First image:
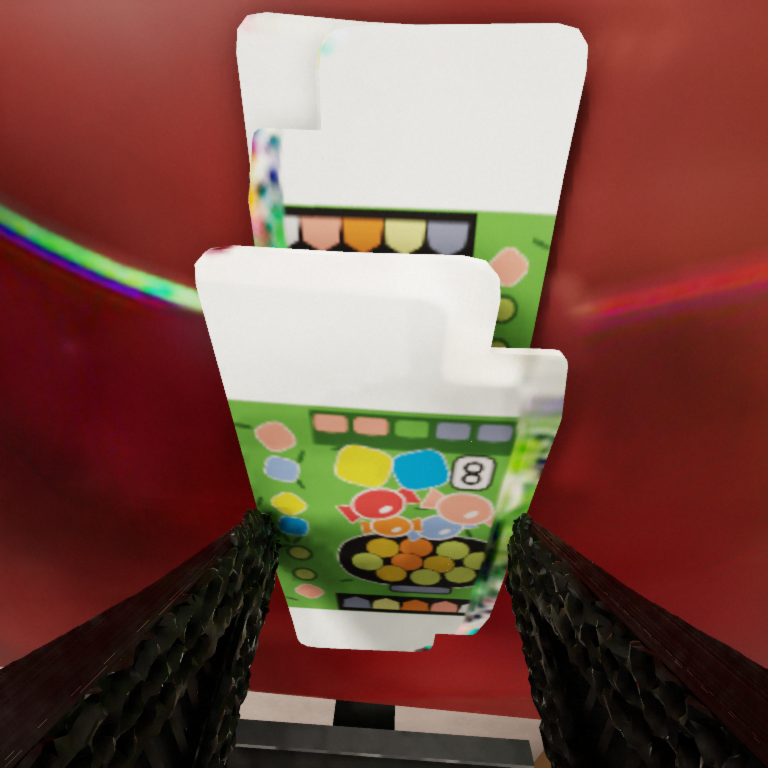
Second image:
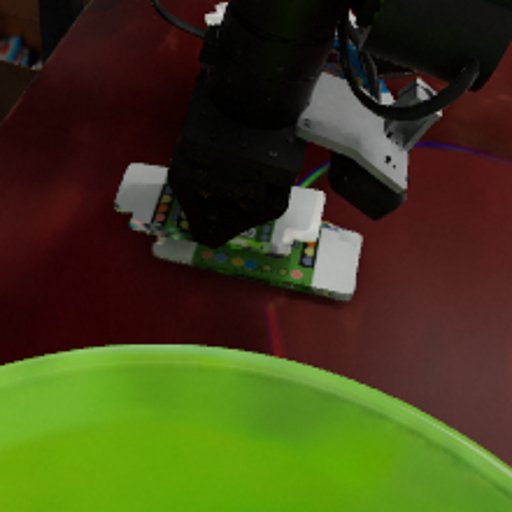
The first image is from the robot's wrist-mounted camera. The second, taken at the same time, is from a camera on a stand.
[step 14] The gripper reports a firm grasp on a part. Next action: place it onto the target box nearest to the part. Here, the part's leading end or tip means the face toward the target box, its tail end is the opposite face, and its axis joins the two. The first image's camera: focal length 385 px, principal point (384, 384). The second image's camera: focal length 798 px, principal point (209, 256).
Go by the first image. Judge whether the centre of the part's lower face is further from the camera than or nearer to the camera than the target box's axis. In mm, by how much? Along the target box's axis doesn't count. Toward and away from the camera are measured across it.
further, 30.0 mm
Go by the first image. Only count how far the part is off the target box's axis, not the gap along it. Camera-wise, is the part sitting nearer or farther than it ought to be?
farther
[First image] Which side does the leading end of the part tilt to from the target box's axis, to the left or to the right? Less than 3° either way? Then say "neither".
neither
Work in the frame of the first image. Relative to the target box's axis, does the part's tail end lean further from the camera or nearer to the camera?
further
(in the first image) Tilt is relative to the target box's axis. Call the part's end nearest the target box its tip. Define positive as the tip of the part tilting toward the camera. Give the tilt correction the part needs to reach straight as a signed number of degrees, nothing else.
-5
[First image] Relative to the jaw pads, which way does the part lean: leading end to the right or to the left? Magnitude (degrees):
Unclear from this view: probably between 6° left and 23° right. A closer look or another angle would help.
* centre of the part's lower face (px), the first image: (389, 527)
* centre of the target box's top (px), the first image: (395, 382)
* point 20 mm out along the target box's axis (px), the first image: (392, 432)
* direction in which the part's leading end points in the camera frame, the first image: [0.04, -0.58, 0.82]
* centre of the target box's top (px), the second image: (259, 239)
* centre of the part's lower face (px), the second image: (217, 209)
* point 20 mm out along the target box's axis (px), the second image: (263, 218)
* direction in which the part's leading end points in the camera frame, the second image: [-0.02, 0.65, 0.76]
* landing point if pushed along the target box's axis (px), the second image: (214, 229)
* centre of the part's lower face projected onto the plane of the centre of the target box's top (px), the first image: (391, 472)
